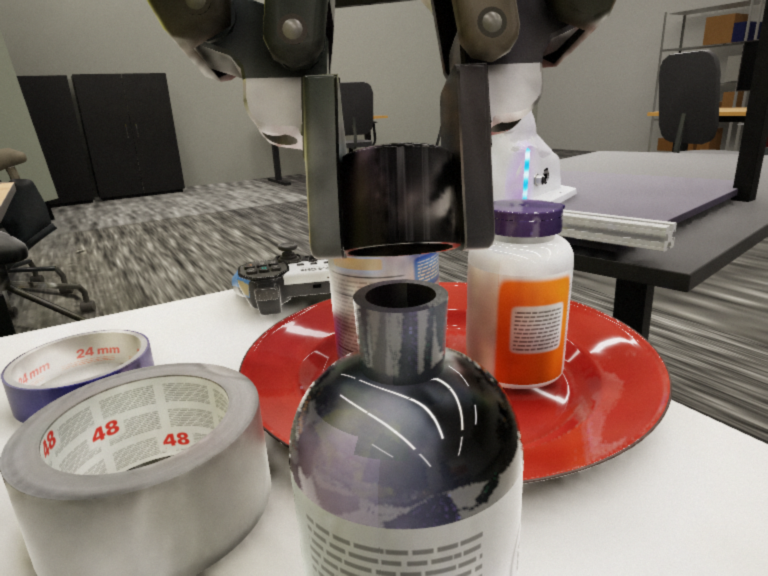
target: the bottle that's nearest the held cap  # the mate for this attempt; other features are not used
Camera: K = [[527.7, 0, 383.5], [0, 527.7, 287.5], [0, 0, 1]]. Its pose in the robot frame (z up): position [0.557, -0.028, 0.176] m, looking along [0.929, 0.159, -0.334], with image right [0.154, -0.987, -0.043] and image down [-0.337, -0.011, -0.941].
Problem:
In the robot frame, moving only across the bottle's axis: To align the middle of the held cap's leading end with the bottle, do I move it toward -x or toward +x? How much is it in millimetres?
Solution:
3 mm +x
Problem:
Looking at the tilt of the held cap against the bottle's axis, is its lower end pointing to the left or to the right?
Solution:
right
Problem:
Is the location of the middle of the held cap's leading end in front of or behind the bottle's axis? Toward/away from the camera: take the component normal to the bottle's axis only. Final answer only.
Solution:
in front
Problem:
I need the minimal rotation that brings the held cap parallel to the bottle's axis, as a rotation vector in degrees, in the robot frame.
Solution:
[5, -21, 0]
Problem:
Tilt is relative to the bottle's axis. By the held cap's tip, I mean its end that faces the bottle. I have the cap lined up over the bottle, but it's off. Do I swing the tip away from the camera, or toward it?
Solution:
Away from the camera.
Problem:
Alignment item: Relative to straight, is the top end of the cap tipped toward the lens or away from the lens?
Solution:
The top end is tipped 21.3° away from the lens.
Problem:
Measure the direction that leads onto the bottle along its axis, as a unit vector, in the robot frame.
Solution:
[0.00, 0.00, -1.00]
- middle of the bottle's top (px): [400, 294]
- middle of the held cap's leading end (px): [400, 250]
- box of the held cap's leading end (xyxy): [339, 242, 461, 257]
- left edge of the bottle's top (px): [352, 296]
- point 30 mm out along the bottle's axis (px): [395, 163]
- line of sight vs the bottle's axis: 69.7°
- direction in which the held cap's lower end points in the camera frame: [0.06, 1.00, -0.03]
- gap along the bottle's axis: 12 mm
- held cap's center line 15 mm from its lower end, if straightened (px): [398, 182]
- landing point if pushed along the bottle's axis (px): [402, 299]
